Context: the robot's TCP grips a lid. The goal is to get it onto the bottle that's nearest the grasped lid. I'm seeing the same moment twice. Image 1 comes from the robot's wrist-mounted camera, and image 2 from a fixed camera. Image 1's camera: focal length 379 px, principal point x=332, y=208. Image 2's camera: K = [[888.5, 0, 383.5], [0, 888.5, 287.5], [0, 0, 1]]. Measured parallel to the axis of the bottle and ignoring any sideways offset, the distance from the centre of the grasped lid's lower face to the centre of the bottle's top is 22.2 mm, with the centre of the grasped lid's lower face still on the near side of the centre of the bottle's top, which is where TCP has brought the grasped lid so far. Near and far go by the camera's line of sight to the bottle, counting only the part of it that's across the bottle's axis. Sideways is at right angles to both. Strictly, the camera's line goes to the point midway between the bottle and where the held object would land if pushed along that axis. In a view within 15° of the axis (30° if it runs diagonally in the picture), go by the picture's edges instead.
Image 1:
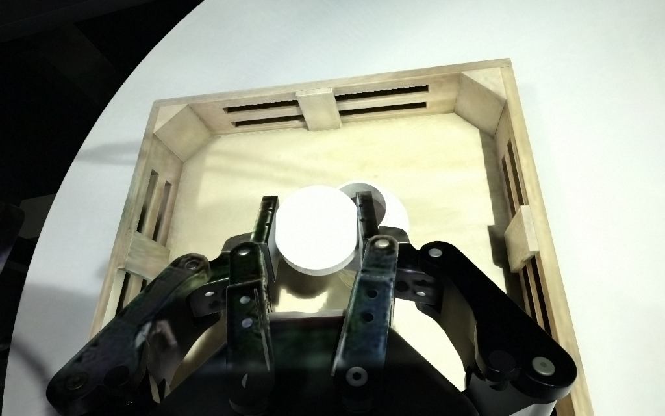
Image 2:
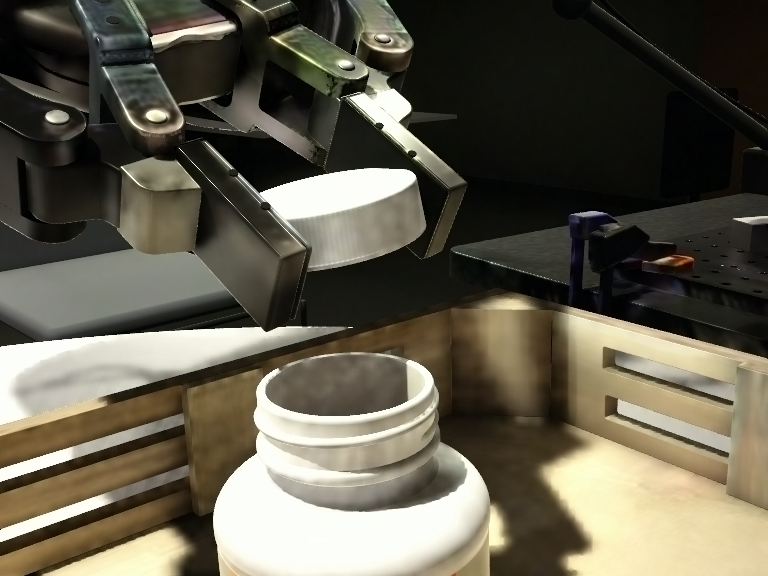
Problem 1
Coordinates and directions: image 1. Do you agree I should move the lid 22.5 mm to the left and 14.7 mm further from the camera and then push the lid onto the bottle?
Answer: No. That move goes the wrong way. Swing the lid's upper end 6° to the left and 6° further from the camera, pivoting on its lower end. Move the lid 22.5 mm to the right and 14.7 mm further from the camera. Then guide it straight on.
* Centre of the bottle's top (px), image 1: x=356, y=207
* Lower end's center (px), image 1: x=318, y=233
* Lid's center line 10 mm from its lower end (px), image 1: x=317, y=226
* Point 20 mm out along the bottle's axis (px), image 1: x=351, y=191
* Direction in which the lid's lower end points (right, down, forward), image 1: [0.05, 0.37, 0.93]
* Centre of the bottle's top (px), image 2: x=345, y=382
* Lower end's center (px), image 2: x=335, y=241
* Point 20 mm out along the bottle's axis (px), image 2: x=340, y=283
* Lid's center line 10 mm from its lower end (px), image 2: x=326, y=197
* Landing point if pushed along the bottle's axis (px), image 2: x=340, y=337
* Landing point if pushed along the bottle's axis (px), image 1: x=328, y=248
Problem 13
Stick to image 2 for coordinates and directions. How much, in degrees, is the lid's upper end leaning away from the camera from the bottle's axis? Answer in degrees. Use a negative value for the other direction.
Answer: -2
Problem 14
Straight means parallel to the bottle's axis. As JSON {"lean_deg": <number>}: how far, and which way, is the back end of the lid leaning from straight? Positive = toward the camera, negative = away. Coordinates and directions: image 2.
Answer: {"lean_deg": 2}
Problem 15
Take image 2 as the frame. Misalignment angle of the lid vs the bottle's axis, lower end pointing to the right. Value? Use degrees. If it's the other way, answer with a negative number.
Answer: 9
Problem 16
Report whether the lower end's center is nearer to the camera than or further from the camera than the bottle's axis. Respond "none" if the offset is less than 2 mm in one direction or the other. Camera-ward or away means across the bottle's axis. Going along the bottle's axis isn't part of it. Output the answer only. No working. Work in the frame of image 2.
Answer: Further
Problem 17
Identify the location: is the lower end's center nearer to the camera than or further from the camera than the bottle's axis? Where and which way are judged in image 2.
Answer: Further
